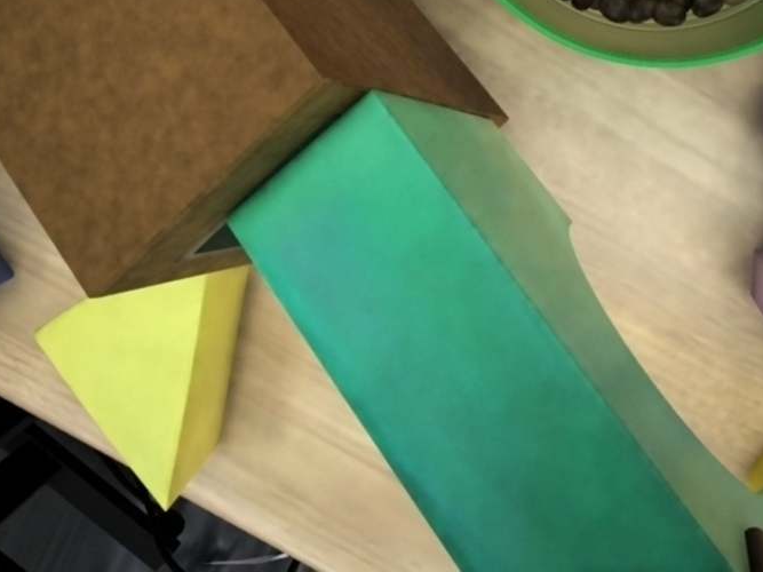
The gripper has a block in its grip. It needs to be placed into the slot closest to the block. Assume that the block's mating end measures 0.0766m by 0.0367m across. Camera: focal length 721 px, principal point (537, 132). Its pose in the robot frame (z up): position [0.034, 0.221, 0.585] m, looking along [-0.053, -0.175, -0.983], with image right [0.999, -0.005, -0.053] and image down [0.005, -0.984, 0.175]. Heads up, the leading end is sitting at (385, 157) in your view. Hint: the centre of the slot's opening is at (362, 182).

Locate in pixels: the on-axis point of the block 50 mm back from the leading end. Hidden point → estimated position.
(519, 337)

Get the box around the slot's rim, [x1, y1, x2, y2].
[191, 119, 474, 254]

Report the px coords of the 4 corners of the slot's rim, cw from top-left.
(191, 254), (336, 119), (474, 135), (378, 221)

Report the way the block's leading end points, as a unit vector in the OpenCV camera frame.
[-0.62, -0.77, 0.18]

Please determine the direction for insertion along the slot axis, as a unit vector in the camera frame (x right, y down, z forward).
[-0.63, -0.76, 0.18]

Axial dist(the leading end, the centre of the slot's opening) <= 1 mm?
yes

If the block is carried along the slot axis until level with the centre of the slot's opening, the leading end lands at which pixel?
(383, 155)

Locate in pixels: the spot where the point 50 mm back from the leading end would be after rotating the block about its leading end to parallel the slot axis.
(522, 335)

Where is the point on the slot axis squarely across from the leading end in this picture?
(364, 184)

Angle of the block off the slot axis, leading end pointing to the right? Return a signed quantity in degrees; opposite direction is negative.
1

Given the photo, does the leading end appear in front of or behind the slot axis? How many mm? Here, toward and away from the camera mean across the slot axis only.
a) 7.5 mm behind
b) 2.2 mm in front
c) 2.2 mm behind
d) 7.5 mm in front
d

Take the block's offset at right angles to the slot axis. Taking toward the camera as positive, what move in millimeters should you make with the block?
-7.5 mm

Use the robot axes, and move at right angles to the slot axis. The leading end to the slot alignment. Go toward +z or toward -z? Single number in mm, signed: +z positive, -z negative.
-4.1

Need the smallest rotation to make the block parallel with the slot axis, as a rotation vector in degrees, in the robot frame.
[0, 0, 1]

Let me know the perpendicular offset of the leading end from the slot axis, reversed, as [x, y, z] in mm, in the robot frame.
[-6.4, -7.3, -4.1]

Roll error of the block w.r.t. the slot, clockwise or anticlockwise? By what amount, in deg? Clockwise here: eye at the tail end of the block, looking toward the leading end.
clockwise, 1°

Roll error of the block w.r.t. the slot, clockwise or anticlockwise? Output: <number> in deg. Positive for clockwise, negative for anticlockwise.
1
